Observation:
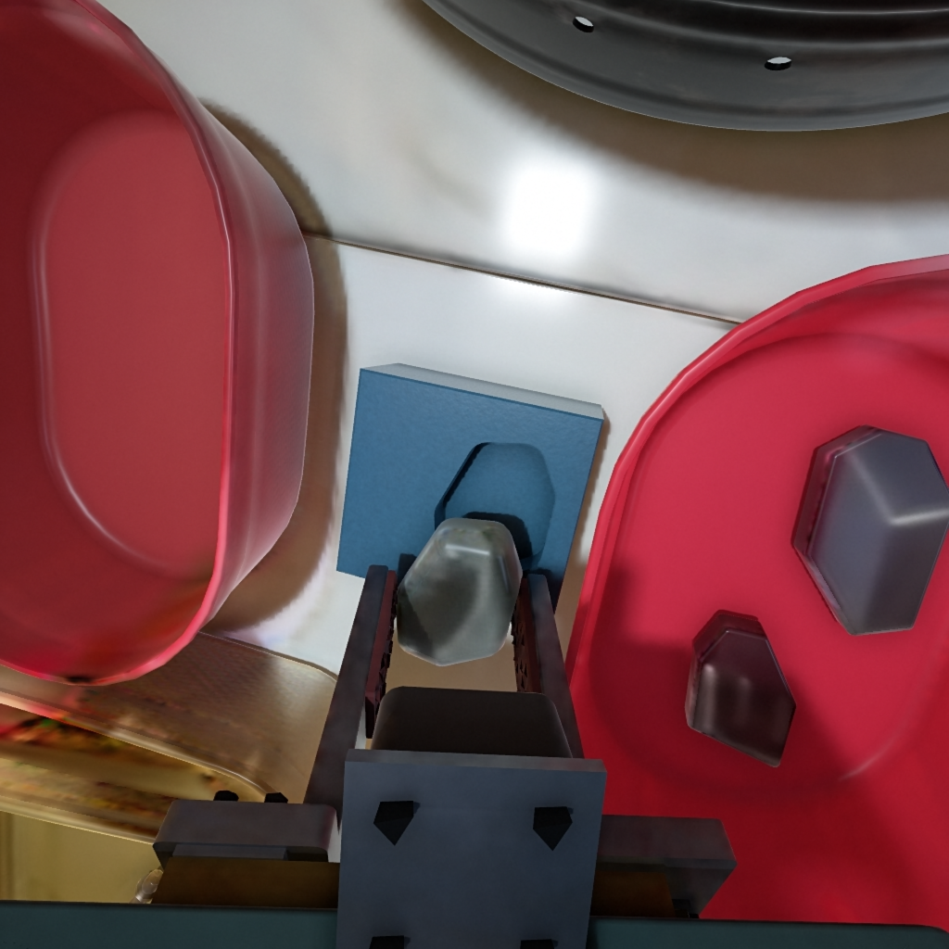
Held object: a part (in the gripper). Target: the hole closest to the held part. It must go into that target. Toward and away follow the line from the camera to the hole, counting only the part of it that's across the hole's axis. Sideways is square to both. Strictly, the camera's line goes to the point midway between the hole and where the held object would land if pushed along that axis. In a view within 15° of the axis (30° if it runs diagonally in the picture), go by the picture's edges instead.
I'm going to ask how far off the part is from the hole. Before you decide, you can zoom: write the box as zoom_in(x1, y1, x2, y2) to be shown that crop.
zoom_in(310, 420, 700, 810)
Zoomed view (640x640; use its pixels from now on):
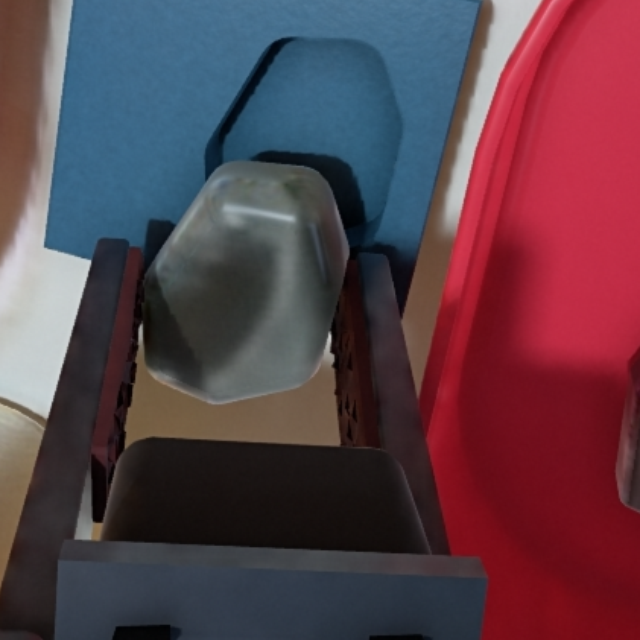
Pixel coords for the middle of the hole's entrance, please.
(298, 153)
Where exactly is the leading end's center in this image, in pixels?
(252, 256)
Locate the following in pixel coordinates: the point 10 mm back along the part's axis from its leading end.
(239, 285)
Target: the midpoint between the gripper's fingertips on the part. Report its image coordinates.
(240, 286)
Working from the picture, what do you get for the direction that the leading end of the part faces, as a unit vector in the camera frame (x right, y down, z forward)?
[0.20, -0.33, 0.92]
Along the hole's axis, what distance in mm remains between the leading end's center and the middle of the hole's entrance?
5 mm
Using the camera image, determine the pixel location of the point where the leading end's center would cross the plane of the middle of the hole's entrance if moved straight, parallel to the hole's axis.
(257, 246)
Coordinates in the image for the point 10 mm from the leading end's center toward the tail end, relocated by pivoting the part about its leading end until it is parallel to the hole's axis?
(239, 280)
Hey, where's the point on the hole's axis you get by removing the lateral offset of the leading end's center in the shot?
(294, 161)
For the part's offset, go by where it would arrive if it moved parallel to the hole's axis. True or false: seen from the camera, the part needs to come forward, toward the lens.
True
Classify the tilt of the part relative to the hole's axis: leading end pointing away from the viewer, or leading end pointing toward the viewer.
toward
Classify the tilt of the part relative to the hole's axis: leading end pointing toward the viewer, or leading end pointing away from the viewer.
toward
